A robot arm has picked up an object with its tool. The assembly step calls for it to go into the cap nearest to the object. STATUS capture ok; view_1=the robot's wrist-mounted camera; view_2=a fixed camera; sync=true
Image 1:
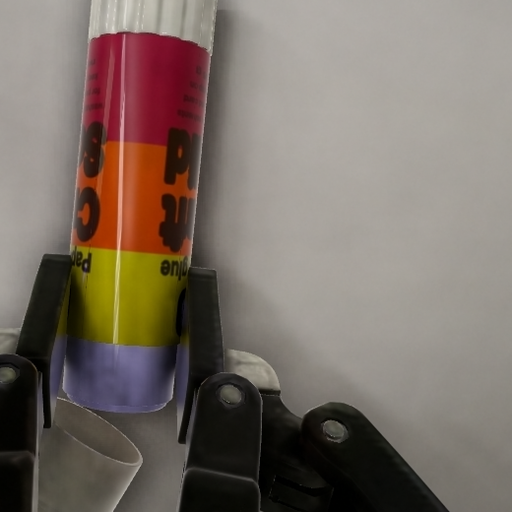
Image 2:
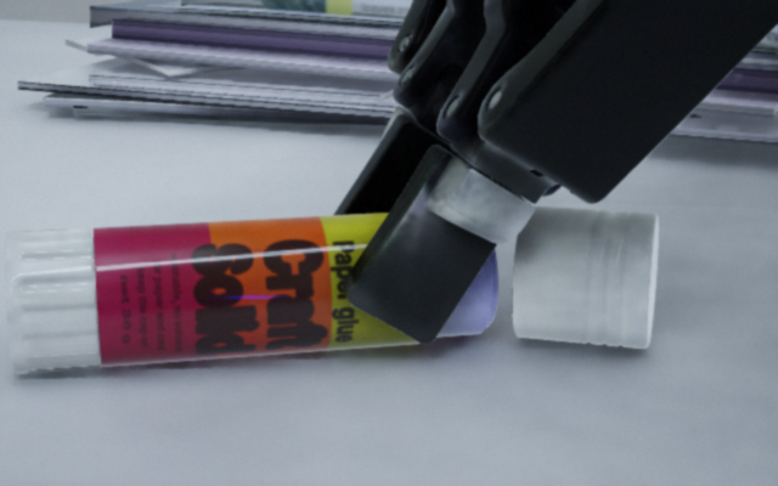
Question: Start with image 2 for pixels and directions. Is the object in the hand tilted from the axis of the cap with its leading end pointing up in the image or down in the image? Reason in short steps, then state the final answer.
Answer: Leading end at (484, 273)
50 mm back along its center line: (259, 287)
If it were straight, that would be at (270, 257)
The difference has a component of 29.4 px down in the image
At about 4.48 px/mm, that's 29.4 / 4.48 = 6.6 mm
Its tail end leans asin(6.6 / 50) = 8° that way, so its leading end points up in the image
Answer: up
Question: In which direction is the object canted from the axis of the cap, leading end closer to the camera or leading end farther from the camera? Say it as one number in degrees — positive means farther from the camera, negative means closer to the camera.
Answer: 25
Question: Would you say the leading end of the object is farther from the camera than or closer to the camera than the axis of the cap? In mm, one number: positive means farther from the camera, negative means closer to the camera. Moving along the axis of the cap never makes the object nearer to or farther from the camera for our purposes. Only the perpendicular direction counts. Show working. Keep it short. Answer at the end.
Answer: Image 2: leading end at (484, 273), cap at (522, 271)
Image 1: leading end at (116, 400), cap at (92, 429)
Let g be the gap along the axis, d the offset away from image 2's camera, and s the offset downward in image 2
s ≈ 1.0 mm
In image 2 it looks 8.5 mm out along the axis: 0.99 g - 0.14 d = 8.5
In image 1 it looks 1.4 mm across the axis (right is positive): 0.92 d - 0.39 s = 1.4
Solving: g = 8.9 mm, d = 1.9 mm
Answer: 1.9
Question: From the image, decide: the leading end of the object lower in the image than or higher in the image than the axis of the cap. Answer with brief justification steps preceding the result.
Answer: Leading end at (484, 273), cap at (522, 271)
Gap along the axis ≈ 8.9 mm
Pushed straight in, it lands at (523, 276)
Its miss has a component of 4.7 px down in the image
Scale that way ≈ 4.54 px/mm
Offset = 4.7 / 4.54 = 1.0 mm
Answer: lower
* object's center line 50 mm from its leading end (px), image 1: (136, 195)
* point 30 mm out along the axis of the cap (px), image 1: (157, 324)
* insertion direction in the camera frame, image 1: [-0.52, 0.85, 0.02]
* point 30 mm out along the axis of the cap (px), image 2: (390, 261)
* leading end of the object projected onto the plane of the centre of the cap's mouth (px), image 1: (97, 430)
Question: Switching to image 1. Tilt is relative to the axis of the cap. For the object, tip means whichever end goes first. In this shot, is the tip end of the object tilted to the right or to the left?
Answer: It's tilted to the right.
